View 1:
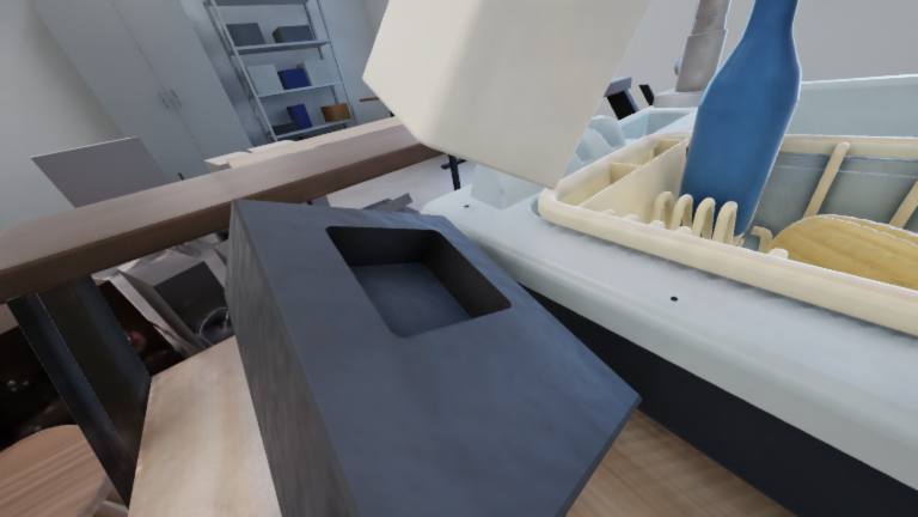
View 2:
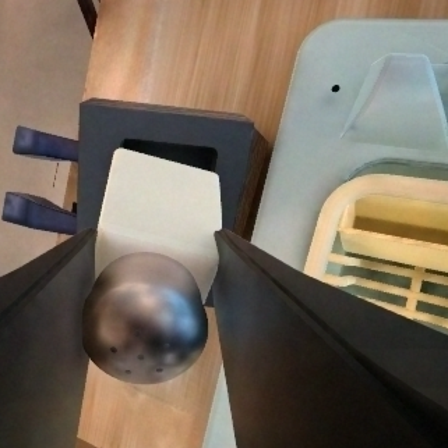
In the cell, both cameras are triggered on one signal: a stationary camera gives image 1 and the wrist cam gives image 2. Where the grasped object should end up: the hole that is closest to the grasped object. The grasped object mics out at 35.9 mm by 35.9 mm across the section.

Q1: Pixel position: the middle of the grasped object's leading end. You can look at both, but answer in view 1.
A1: [457, 138]
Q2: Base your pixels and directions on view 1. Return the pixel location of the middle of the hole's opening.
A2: [423, 268]
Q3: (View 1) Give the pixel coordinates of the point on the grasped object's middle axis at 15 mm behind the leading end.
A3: [489, 65]
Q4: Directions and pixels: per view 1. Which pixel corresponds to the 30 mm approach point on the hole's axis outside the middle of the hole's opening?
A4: [469, 165]
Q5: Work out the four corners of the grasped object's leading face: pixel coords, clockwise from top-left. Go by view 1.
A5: [357, 83], [477, 134], [558, 193], [418, 146]
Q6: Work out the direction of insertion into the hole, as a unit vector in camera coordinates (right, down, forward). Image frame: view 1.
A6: [-0.41, 0.80, 0.44]
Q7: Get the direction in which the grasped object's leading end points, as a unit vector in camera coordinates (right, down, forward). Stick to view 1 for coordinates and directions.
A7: [-0.42, 0.78, 0.46]
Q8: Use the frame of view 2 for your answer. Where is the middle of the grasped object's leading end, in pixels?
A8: [155, 208]
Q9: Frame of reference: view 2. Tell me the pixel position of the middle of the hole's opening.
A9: [164, 190]
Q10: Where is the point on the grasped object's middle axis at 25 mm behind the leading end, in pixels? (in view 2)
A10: [152, 238]
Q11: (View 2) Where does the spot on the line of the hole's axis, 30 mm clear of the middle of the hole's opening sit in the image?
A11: [163, 213]
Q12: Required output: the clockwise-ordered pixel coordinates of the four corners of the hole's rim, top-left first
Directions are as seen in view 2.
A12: [120, 137], [218, 148], [204, 237], [114, 228]
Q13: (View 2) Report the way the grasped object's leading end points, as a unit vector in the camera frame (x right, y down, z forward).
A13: [0.04, -0.43, 0.90]
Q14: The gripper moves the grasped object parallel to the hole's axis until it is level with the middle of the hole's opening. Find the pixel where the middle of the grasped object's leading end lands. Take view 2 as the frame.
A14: [157, 182]
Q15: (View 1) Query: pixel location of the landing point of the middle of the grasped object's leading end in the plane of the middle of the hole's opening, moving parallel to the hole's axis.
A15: [407, 261]
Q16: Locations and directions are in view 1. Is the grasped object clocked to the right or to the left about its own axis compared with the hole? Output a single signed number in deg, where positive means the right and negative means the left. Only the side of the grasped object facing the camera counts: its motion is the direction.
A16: -9
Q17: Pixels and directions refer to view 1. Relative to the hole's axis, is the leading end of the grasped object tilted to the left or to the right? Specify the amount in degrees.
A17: 1 degree left
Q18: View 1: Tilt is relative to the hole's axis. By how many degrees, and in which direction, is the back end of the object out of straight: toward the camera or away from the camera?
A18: 2°, toward the camera
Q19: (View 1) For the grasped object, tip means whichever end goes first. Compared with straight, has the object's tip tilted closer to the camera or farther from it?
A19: Farther from the camera.
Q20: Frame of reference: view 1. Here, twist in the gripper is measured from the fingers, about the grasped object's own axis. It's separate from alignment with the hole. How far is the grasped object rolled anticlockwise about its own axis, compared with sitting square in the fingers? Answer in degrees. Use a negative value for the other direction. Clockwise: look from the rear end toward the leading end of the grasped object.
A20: -14
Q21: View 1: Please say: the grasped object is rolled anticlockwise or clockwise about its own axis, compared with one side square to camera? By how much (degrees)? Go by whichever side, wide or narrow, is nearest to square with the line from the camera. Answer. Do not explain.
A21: 34 degrees anticlockwise
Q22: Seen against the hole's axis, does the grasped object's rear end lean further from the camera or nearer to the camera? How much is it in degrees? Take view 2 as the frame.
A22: 2 degrees further
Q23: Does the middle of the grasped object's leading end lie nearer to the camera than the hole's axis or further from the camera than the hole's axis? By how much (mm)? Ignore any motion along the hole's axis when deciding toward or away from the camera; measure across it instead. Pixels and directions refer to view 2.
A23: 3.4 mm nearer
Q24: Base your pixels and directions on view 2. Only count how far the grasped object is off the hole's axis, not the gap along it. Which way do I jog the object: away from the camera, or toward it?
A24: away
